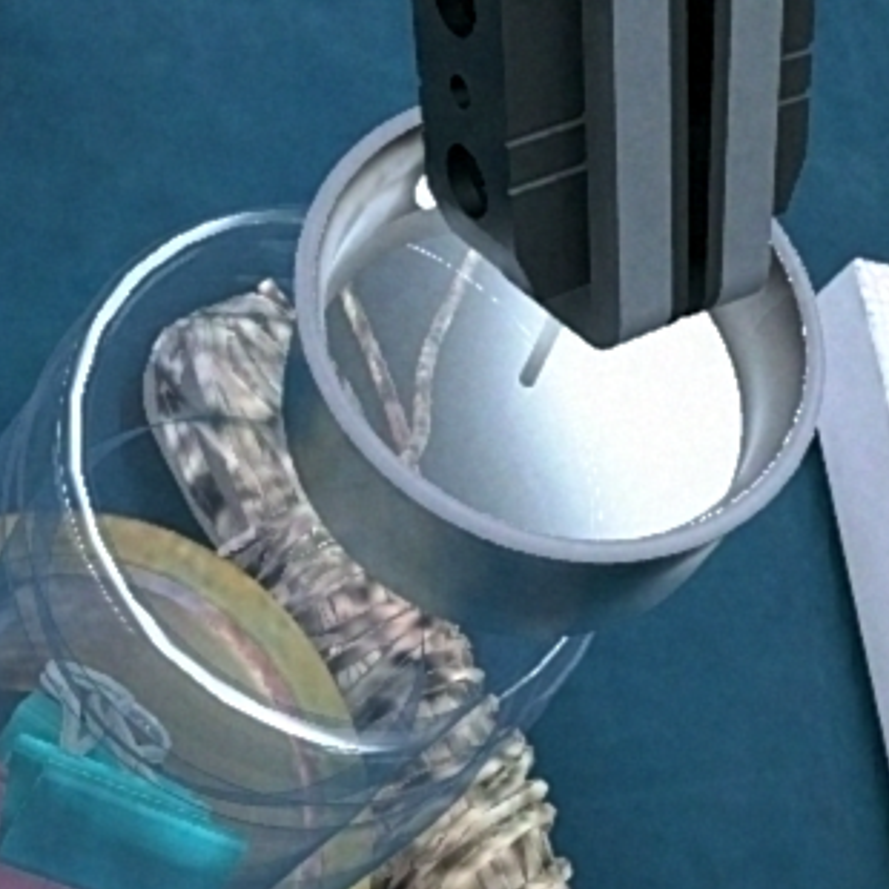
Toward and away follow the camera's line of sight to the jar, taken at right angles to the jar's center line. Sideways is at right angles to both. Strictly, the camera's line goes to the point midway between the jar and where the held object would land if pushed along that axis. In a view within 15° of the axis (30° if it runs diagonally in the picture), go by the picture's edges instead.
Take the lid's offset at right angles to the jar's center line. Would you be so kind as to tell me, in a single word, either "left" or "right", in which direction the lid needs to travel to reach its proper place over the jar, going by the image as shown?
left
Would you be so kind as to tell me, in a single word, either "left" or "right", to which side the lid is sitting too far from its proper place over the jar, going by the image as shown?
right
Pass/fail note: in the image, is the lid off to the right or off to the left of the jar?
Off to the right
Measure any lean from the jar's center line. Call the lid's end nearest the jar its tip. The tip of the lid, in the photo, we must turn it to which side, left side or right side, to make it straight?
left
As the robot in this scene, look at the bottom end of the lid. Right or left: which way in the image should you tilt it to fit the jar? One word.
left
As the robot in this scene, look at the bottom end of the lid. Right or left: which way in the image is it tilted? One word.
right
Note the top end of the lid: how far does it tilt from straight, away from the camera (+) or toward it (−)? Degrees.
-7°
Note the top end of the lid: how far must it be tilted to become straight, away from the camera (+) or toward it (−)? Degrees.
7°
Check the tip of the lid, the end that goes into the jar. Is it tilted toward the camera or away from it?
Away from it
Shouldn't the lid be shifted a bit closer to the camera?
Yes
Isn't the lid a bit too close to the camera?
No
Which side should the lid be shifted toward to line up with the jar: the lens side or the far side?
the lens side
